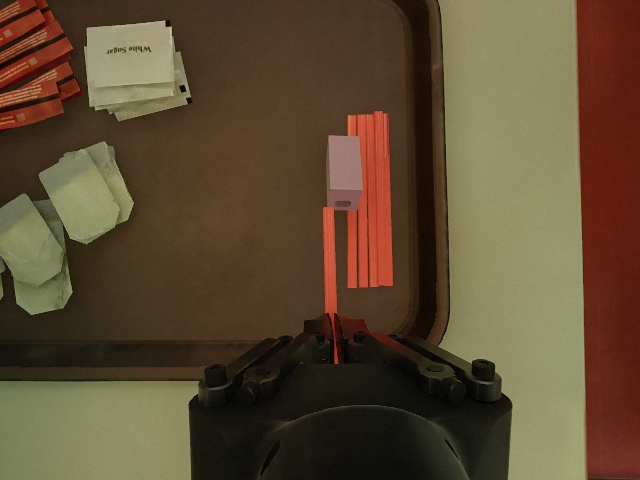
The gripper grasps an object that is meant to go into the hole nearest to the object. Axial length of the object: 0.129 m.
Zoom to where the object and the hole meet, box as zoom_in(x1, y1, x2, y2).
zoom_in(270, 160, 370, 260)
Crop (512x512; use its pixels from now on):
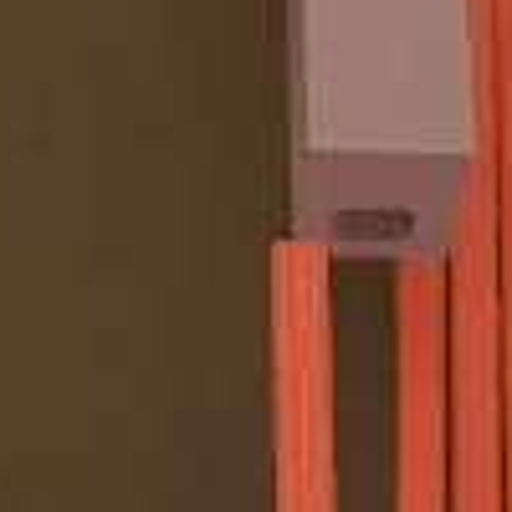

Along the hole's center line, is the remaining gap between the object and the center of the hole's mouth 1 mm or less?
No
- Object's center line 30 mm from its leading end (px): [305, 493]
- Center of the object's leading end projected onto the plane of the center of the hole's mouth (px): [297, 177]
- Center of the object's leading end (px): [298, 245]
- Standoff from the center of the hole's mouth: 9.8 mm

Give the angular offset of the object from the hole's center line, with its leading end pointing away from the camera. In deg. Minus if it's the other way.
-13.6

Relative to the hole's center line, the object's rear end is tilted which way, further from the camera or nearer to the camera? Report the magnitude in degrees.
Further, 13.6 degrees
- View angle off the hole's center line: 56.2 degrees

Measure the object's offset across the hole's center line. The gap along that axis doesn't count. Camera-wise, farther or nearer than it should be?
Nearer

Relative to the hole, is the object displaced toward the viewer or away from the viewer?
Toward the viewer
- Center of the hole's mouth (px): [372, 224]
